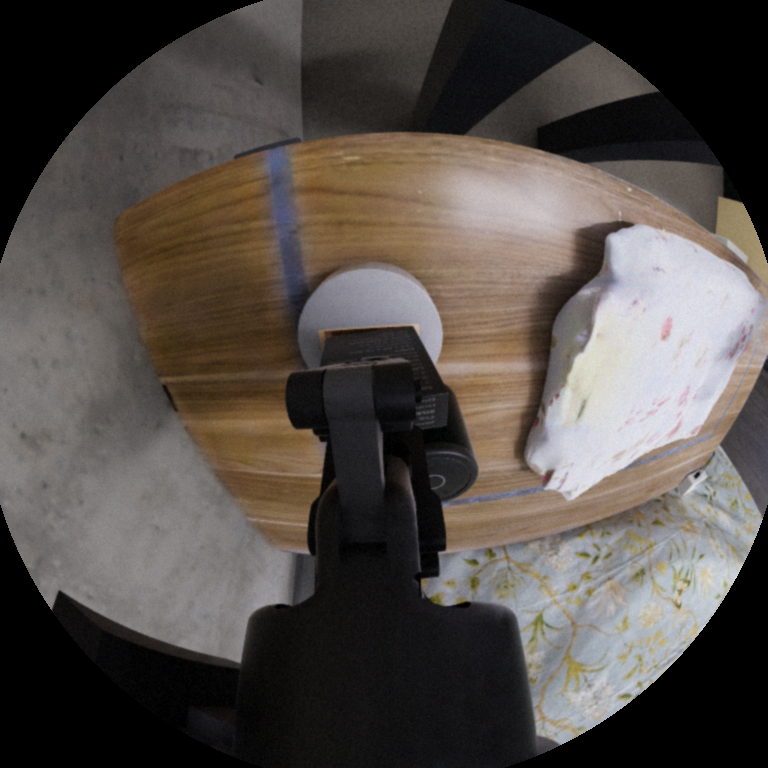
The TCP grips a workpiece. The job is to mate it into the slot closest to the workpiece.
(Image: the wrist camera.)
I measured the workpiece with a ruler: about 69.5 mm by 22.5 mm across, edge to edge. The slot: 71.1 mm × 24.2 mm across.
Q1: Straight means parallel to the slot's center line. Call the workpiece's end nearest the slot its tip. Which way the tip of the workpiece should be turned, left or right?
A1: It should be turned to the right.

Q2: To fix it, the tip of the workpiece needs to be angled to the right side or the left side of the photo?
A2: It needs to be angled to the right side.

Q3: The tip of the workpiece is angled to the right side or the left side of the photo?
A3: It is angled to the left side.

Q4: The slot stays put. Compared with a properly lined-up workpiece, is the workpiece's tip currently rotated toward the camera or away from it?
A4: The tip is rotated 3° away from the camera.

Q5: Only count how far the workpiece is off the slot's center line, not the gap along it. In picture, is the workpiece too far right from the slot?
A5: Yes

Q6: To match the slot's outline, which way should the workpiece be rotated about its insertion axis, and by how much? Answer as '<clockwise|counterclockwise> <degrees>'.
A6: clockwise 2

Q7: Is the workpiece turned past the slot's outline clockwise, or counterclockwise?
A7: counterclockwise

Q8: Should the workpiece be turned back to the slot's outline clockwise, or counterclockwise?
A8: clockwise
